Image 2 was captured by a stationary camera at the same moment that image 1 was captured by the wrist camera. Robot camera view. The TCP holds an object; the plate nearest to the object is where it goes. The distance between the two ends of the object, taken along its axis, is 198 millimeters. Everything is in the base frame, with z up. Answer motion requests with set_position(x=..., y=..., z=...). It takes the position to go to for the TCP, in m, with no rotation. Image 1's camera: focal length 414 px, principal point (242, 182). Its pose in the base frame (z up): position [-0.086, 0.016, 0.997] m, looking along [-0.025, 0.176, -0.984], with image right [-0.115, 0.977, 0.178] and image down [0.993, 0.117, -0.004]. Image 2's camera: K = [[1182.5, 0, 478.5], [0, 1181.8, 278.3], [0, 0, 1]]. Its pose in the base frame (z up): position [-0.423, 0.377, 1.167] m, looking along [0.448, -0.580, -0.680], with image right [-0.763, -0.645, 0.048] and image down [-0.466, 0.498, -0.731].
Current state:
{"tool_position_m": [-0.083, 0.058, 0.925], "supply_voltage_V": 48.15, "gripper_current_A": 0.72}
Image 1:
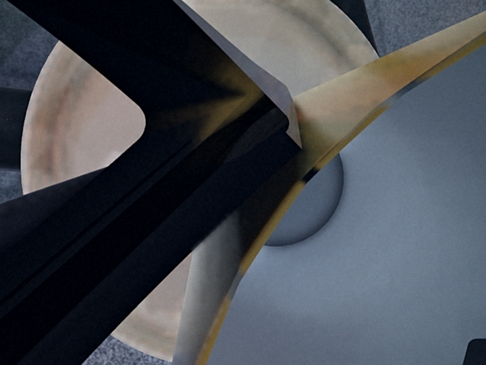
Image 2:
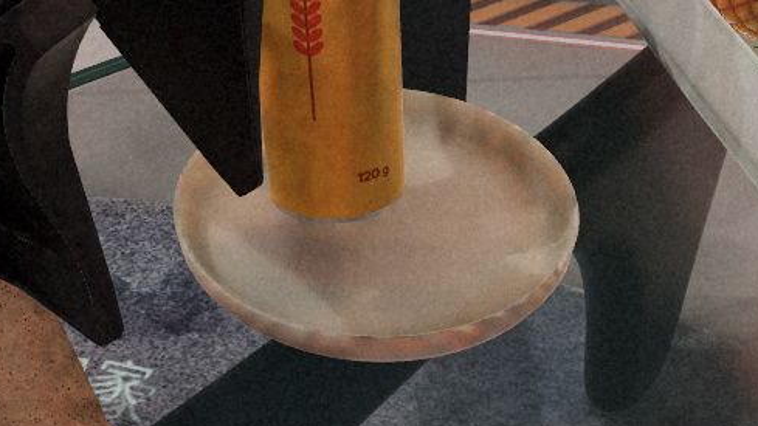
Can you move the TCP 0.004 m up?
set_position(x=-0.083, y=0.058, z=0.929)
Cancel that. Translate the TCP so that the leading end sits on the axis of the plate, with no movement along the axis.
set_position(x=-0.089, y=0.037, z=0.925)
